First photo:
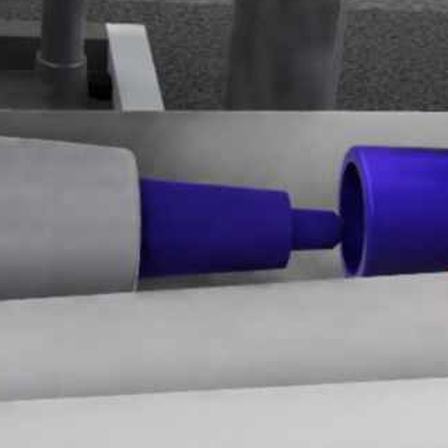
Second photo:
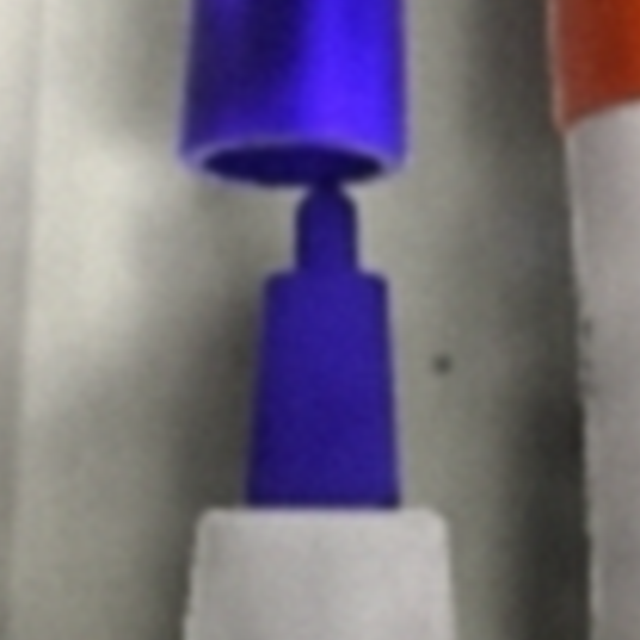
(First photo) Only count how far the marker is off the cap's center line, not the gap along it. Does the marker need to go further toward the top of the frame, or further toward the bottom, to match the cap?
Further toward the top
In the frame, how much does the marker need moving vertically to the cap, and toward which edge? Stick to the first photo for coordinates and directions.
1.2 mm, toward the top edge
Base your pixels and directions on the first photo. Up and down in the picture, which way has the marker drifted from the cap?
Down
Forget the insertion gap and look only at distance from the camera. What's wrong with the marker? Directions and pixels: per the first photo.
Too close to the camera.
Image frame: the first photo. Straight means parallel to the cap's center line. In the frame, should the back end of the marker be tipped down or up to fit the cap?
down
